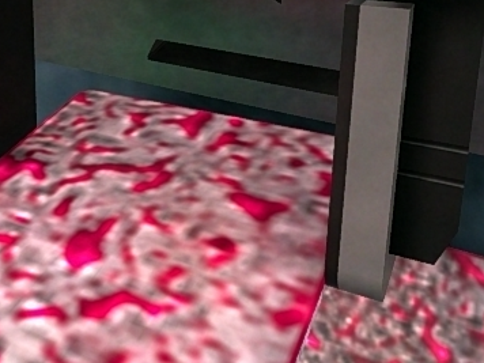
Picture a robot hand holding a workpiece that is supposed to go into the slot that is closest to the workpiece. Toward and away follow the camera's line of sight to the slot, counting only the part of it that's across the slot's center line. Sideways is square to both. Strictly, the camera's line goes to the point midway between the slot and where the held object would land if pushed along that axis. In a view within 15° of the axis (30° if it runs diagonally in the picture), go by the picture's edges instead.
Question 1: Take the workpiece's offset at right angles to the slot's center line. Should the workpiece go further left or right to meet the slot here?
right

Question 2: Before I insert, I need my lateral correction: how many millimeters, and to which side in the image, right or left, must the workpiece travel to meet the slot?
4.6 mm, right

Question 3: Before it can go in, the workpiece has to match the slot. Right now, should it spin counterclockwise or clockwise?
clockwise

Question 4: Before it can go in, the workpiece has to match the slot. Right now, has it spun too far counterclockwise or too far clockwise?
counterclockwise

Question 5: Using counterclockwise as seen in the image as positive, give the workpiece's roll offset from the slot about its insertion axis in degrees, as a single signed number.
2
